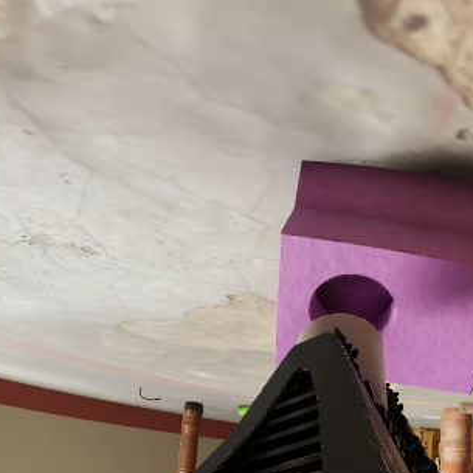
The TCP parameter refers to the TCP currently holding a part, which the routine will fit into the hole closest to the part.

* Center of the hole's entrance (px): (352, 313)
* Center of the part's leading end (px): (340, 345)
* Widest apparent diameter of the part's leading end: 85 px
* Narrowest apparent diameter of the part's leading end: 61 px
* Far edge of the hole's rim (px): (347, 347)
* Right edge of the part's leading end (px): (382, 348)
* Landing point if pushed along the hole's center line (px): (345, 311)
